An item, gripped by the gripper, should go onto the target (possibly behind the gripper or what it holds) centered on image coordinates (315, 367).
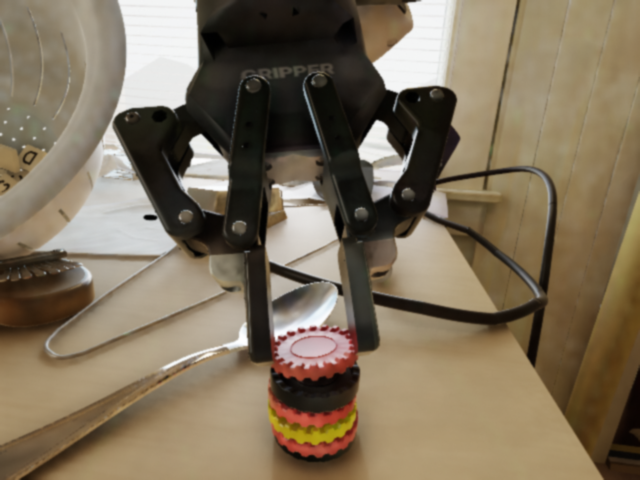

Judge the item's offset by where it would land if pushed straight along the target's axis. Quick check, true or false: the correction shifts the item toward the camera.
True
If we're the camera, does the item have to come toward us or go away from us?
toward us
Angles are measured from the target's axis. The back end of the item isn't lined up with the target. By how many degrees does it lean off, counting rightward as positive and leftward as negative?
-7°
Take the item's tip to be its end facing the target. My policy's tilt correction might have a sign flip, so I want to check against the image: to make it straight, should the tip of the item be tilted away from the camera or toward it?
The tip should be tilted away from the camera.
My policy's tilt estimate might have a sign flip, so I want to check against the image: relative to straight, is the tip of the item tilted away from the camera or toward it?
The tip is tilted toward the camera.
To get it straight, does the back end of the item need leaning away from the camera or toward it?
Toward the camera
